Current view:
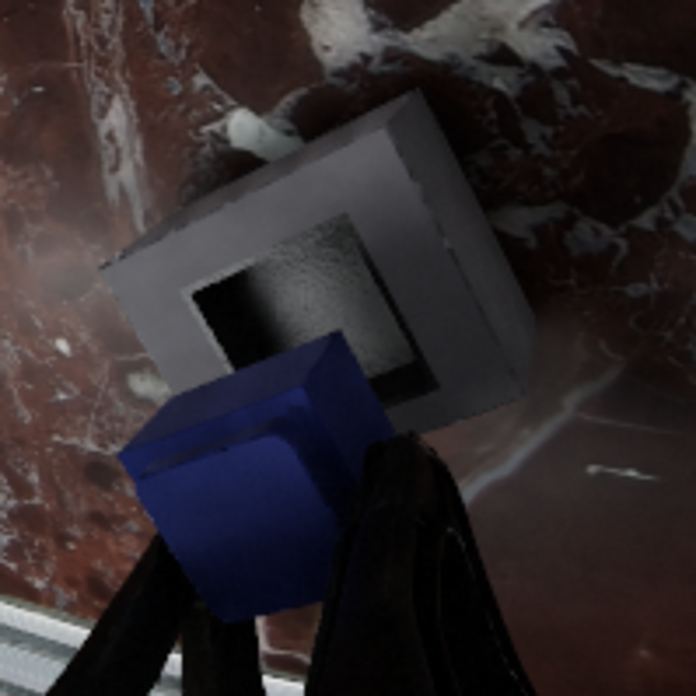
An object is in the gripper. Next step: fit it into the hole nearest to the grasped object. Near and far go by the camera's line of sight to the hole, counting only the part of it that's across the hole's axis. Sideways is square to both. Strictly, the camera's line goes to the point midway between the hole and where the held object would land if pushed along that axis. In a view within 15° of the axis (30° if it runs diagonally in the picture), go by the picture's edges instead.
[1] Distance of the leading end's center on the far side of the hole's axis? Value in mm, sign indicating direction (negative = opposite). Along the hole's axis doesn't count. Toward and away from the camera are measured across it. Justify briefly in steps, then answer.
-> Leading end at (300, 451), hole at (307, 339)
Gap along the axis ≈ 27.7 mm
Pushed straight in, it lands at (341, 372)
Its miss has a component of 11.8 px away from the camera
Scale that way ≈ 4.77 px/mm
Offset = 11.8 / 4.77 = 2.5 mm
Answer: +2.5
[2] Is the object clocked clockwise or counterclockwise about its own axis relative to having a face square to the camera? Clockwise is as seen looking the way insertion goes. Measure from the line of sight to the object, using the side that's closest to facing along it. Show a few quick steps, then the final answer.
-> Across its leading end, its midline runs from (250, 364) to (346, 531)
Square to the camera, that would run from (212, 398) to (388, 502)
So it's rolled about 35° clockwise
Answer: clockwise
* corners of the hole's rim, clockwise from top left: (189, 294), (342, 222), (430, 384), (276, 440)
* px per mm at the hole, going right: 5.5
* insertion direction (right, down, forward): [0.28, -0.31, 0.91]
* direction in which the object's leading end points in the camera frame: [0.29, -0.28, 0.91]
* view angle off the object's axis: 35°
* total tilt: 2°
